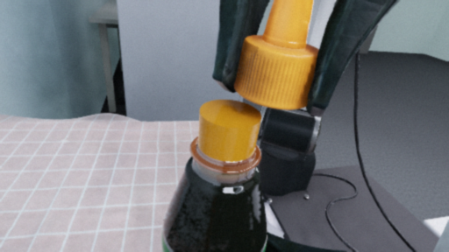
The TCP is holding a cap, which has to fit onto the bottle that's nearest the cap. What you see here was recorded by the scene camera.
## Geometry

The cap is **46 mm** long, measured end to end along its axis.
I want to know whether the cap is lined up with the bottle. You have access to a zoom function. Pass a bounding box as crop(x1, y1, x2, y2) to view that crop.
crop(140, 0, 390, 250)
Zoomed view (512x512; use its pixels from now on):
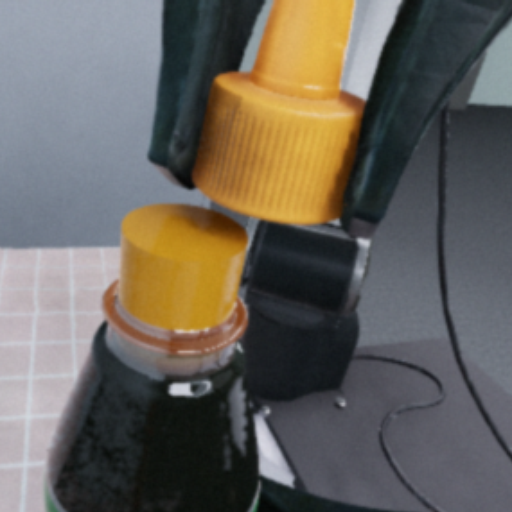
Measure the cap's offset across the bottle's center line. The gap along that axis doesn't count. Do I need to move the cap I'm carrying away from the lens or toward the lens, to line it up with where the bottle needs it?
I need to move it toward the lens.
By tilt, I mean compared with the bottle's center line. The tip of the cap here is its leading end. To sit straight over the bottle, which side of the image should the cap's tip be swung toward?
Right
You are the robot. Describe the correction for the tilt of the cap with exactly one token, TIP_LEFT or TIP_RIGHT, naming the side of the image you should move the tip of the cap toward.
TIP_RIGHT
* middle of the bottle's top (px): (185, 229)
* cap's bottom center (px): (268, 189)
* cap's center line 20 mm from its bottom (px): (293, 89)
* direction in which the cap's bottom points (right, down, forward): [-0.14, 0.86, 0.49]
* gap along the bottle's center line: 8.2 mm
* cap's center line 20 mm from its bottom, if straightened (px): (290, 89)
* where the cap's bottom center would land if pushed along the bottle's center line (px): (260, 225)
